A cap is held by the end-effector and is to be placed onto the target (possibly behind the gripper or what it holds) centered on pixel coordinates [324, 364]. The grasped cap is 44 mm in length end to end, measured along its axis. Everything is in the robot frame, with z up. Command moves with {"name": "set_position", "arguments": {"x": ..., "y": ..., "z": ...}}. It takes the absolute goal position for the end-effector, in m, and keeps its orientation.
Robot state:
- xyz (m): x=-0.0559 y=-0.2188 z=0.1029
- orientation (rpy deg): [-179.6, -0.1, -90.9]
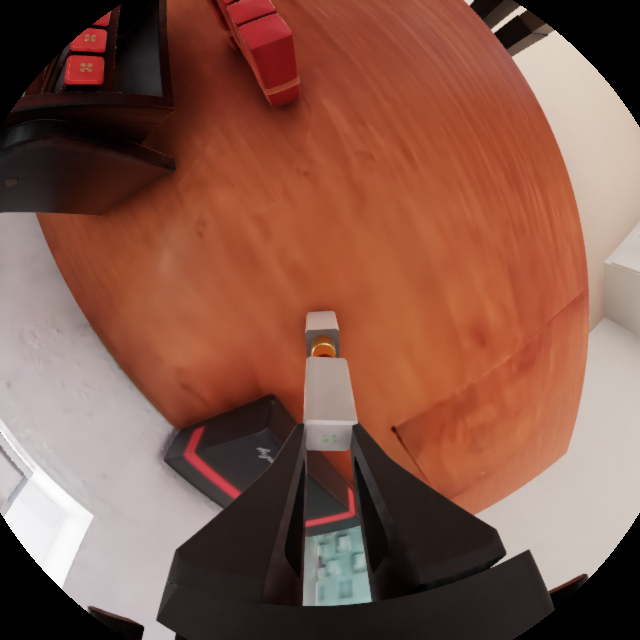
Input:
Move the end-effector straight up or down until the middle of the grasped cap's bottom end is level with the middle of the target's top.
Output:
{"name": "set_position", "arguments": {"x": -0.0559, "y": -0.2188, "z": 0.0975}}
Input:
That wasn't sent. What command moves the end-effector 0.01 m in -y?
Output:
{"name": "set_position", "arguments": {"x": -0.0559, "y": -0.2288, "z": 0.1029}}
